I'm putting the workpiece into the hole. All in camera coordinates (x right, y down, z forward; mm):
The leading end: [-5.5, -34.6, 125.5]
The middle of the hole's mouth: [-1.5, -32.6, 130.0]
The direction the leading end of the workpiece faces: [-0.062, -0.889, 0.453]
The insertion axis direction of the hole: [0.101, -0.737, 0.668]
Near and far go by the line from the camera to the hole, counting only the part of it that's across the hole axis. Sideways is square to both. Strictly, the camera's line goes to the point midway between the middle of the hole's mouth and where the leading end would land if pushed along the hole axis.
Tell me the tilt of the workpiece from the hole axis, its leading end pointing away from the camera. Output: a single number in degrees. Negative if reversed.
-13

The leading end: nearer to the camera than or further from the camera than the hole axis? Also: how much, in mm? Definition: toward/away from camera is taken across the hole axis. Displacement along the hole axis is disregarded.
3.8 mm nearer

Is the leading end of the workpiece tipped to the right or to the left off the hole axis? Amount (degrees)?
12° left

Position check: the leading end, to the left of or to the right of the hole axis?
Left
